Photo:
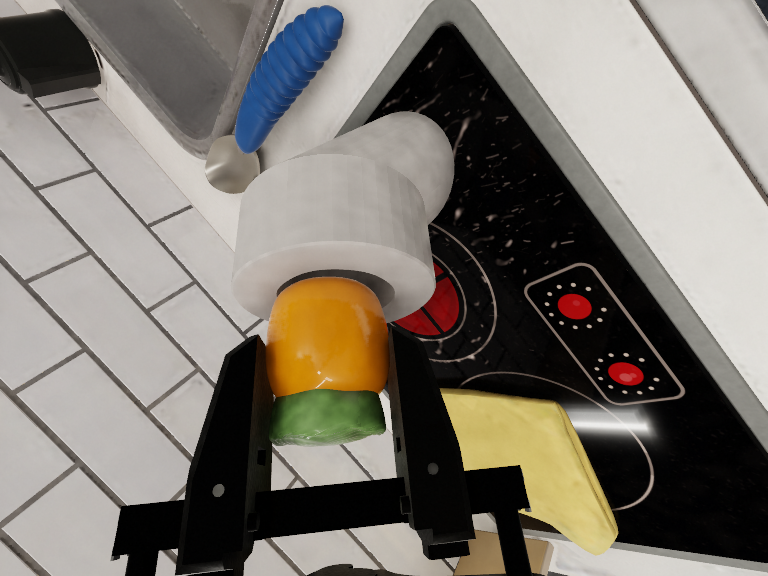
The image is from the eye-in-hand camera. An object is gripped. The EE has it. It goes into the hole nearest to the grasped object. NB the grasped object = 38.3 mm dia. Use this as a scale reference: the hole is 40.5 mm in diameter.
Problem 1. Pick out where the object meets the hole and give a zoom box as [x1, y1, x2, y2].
[140, 160, 490, 510]
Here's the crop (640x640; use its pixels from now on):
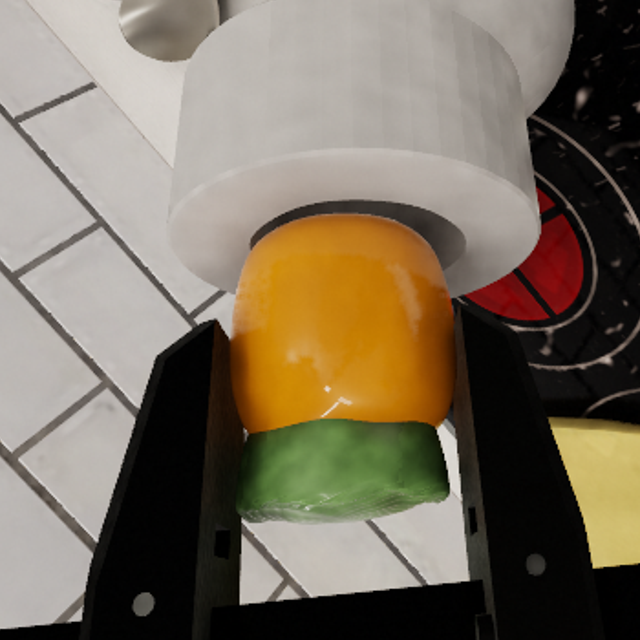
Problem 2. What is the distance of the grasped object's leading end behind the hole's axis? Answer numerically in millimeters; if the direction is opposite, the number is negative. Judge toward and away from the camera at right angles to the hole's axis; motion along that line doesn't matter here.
-4
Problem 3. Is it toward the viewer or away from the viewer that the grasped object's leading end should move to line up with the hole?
Away
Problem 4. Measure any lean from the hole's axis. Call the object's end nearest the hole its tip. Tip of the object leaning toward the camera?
Yes
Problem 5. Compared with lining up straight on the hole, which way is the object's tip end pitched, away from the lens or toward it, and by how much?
Toward the lens, 2°
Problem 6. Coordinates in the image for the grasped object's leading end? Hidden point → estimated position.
(344, 243)
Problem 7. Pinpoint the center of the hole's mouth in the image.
(360, 250)
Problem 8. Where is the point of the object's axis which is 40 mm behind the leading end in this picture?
(346, 469)
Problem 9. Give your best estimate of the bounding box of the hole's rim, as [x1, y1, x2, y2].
[249, 199, 466, 290]
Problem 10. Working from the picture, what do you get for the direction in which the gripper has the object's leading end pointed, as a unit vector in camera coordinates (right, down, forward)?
[-0.06, -0.91, 0.41]
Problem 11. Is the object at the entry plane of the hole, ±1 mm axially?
Yes
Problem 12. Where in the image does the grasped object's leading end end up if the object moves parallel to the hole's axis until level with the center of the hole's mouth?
(344, 241)
